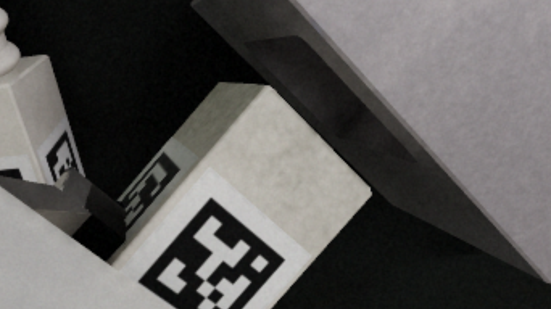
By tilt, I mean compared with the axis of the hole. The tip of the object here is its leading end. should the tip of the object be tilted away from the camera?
no
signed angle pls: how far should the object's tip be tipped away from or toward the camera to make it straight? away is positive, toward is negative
-3°
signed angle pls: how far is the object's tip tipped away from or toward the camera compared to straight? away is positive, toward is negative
+3°
